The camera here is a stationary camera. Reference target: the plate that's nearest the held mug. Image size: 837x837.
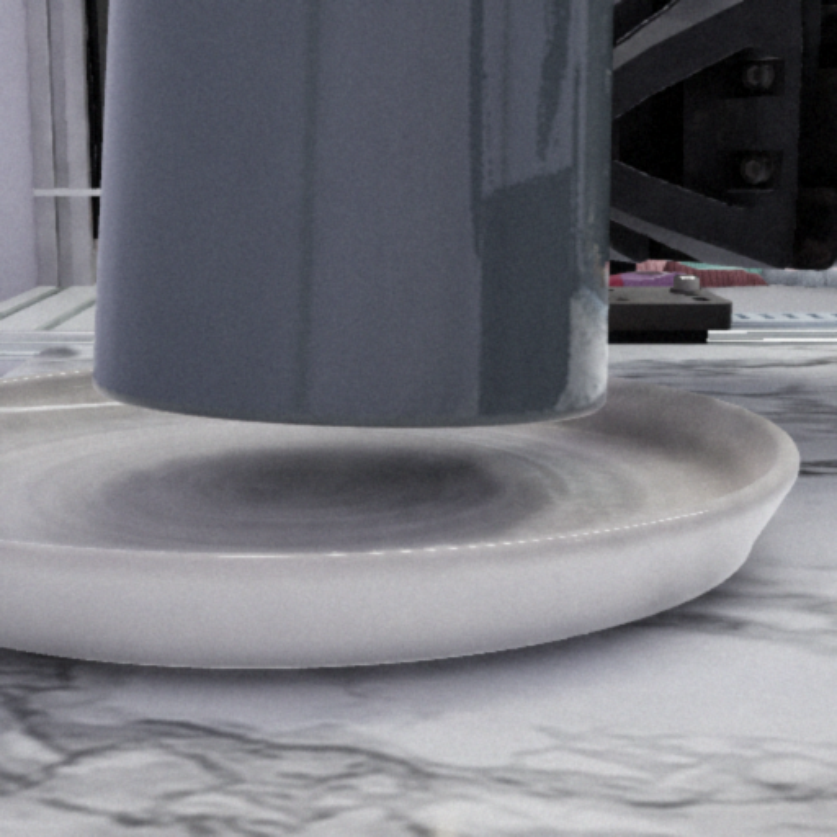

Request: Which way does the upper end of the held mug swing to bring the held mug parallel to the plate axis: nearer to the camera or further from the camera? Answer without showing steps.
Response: nearer

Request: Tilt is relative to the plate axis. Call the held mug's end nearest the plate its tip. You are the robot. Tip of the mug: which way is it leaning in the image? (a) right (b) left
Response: b
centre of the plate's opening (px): (298, 424)
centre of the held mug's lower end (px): (351, 395)
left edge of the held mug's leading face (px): (95, 387)
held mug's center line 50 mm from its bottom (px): (359, 127)
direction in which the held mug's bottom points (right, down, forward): [-0.04, 0.99, 0.13]
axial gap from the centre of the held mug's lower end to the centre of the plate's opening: 6 mm
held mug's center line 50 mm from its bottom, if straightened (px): (349, 126)
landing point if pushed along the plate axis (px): (351, 424)
